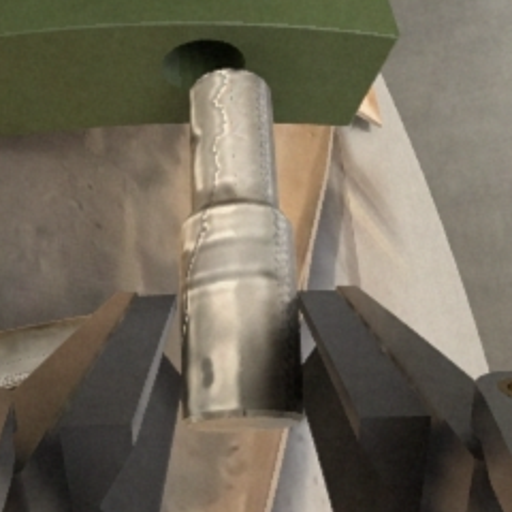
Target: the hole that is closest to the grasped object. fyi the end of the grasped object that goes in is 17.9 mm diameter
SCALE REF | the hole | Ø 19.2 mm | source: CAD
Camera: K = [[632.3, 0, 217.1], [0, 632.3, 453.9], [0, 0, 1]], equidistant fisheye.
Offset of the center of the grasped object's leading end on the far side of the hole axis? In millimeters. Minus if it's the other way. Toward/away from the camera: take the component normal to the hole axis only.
0.4

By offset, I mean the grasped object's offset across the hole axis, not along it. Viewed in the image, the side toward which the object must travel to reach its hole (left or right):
Left

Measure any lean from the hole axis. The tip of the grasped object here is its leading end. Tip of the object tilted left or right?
Right

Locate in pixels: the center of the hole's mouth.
[203, 66]

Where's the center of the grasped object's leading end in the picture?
[229, 92]

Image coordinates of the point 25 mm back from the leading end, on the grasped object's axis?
[234, 185]

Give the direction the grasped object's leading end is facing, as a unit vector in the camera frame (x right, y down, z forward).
[-0.03, -1.00, 0.09]

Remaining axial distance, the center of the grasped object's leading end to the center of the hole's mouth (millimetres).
8.5 mm

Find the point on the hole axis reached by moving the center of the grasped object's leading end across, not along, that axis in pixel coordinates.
[206, 93]

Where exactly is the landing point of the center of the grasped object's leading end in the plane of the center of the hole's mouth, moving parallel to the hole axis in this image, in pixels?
[226, 64]

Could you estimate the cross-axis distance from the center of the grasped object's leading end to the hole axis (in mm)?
5.2

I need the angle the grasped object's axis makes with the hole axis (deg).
4
